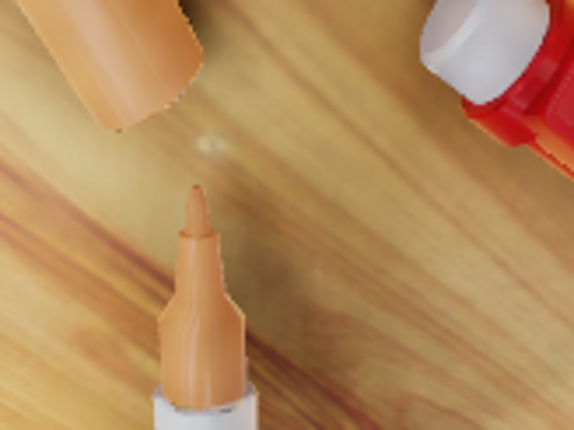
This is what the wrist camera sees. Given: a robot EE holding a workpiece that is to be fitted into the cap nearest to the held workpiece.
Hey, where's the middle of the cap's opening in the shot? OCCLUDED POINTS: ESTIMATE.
(150, 90)
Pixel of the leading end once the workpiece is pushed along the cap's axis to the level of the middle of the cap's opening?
(142, 98)
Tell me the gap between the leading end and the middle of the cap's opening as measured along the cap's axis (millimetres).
11
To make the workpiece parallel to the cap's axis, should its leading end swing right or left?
Left
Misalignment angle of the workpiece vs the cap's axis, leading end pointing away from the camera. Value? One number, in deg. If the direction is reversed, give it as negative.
9
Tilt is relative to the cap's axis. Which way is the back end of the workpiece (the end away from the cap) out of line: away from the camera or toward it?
Toward it
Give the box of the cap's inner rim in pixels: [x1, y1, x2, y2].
[105, 53, 197, 128]
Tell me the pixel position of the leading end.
(196, 185)
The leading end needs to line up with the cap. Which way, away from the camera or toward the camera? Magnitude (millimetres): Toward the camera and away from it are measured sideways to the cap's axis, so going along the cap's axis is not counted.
0 mm
